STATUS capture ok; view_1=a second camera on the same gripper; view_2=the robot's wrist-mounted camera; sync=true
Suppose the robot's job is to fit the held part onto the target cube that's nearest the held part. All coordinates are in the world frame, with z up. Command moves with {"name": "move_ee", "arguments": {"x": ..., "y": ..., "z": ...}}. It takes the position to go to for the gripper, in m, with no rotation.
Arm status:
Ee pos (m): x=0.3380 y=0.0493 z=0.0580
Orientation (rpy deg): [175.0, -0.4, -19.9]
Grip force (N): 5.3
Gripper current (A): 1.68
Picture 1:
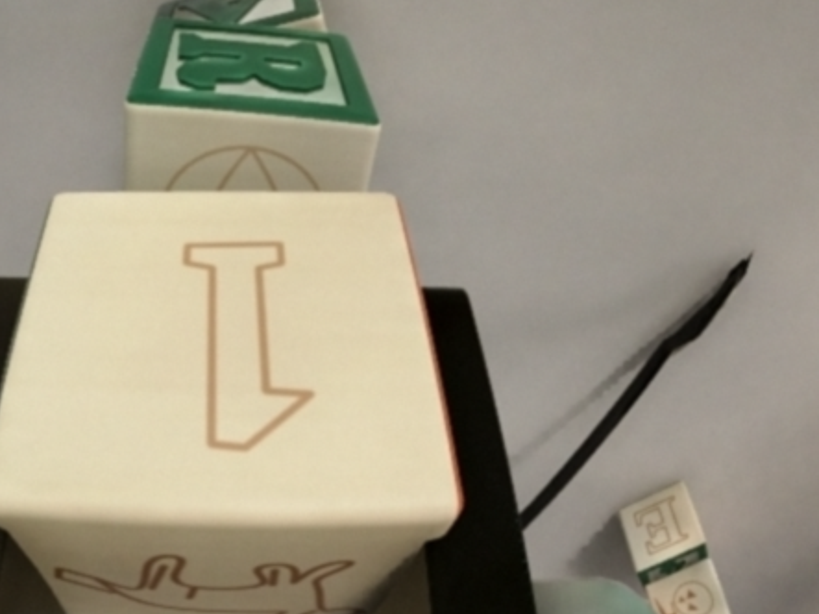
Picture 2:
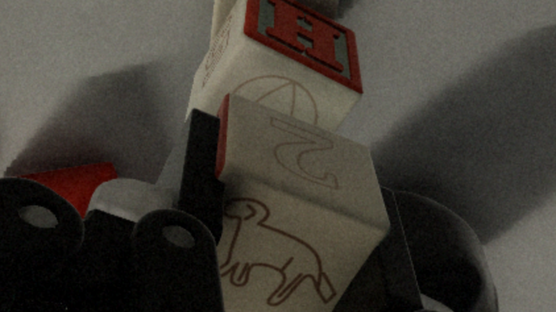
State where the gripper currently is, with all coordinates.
x=0.3380 y=0.0493 z=0.0580

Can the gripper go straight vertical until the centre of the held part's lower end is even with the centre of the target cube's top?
{"name": "move_ee", "arguments": {"x": 0.3380, "y": 0.0493, "z": 0.0405}}
